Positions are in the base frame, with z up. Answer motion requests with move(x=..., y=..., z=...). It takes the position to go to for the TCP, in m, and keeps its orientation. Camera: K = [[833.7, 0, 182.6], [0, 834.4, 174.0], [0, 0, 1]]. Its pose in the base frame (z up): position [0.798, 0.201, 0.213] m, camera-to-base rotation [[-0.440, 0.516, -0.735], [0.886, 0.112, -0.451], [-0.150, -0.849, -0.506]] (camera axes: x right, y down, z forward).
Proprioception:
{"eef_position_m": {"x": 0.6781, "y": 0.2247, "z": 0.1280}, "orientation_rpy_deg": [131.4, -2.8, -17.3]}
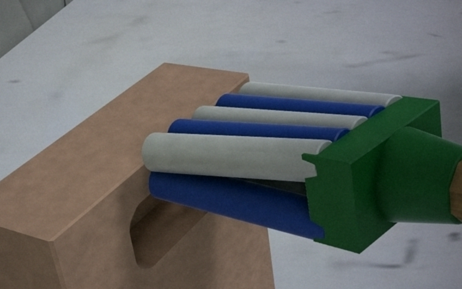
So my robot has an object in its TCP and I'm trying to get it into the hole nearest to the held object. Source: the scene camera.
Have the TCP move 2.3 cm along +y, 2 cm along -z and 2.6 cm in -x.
move(x=0.6521, y=0.2477, z=0.1080)
